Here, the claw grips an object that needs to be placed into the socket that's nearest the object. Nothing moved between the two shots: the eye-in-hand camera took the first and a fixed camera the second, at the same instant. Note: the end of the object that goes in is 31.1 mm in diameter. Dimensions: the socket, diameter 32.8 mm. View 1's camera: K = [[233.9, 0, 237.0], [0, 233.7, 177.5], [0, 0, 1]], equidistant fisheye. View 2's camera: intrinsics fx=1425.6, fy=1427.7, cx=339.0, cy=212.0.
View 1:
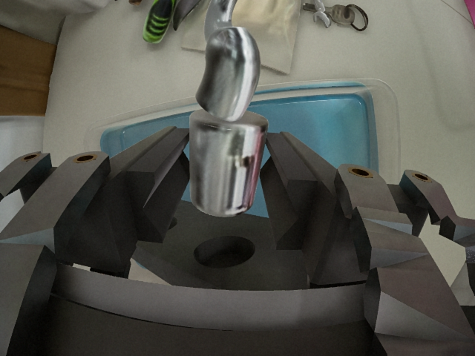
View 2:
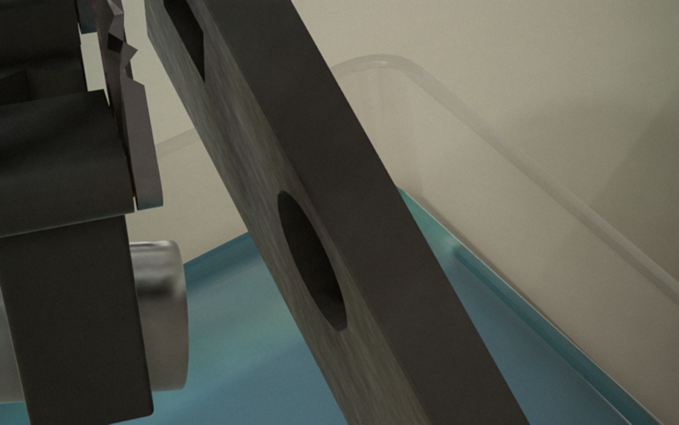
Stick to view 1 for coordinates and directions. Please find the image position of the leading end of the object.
(222, 197)

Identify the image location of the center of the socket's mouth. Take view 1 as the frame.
(224, 250)

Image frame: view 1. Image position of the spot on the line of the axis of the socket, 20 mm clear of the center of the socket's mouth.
(219, 215)

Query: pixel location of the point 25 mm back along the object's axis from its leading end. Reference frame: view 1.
(226, 149)

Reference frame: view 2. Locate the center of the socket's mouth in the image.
(311, 261)

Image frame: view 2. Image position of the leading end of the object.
(180, 314)

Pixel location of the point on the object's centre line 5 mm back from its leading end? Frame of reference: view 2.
(156, 316)

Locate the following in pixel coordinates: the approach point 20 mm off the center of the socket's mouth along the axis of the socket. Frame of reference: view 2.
(225, 300)

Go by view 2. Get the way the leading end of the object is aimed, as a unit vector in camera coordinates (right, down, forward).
[0.97, -0.05, 0.22]

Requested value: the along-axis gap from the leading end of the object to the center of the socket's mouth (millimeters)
30

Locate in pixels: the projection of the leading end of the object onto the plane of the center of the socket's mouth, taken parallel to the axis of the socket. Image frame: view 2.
(307, 258)

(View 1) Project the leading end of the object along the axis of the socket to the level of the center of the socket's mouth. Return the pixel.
(228, 249)

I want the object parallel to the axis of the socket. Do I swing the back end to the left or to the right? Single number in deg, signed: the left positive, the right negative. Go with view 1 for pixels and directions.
9

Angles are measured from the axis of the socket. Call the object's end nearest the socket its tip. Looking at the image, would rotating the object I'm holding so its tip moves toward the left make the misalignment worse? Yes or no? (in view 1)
Yes

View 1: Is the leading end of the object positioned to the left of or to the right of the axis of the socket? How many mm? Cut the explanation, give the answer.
2 mm right

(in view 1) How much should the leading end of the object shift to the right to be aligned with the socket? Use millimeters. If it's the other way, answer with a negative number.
-2

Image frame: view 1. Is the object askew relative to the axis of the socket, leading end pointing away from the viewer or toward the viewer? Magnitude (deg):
18° away

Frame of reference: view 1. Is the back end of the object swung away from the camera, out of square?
No
